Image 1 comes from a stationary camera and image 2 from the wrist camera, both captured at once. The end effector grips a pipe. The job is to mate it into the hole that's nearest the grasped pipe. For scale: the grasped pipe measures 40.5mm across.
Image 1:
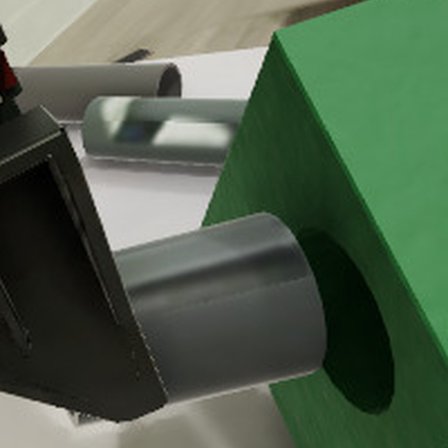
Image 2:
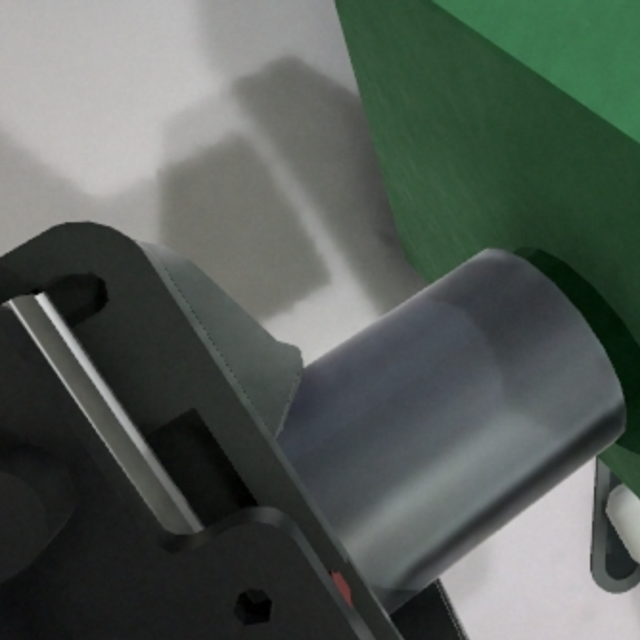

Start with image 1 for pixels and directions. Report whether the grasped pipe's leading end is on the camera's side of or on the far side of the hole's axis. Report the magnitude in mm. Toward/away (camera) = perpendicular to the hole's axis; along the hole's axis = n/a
Far side, 2.1 mm
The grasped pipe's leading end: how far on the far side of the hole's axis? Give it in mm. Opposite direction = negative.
2.1
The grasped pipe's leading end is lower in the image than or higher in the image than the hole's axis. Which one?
Higher
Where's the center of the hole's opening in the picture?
[337, 320]
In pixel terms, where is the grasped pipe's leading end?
[283, 292]
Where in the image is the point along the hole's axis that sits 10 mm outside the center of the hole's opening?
[294, 332]
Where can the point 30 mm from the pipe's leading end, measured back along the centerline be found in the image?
[160, 323]
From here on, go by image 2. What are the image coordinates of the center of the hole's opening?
[581, 353]
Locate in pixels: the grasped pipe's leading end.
[544, 347]
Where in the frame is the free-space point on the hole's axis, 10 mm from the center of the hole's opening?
[540, 382]
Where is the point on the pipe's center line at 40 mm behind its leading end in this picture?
[360, 478]
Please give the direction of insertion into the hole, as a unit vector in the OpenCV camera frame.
[0.81, -0.54, 0.22]
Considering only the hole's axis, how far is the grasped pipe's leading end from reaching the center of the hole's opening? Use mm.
8.6 mm
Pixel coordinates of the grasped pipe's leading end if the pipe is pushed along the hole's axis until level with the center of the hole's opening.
[581, 321]
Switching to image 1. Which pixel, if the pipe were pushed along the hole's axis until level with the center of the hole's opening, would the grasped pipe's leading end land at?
[319, 282]
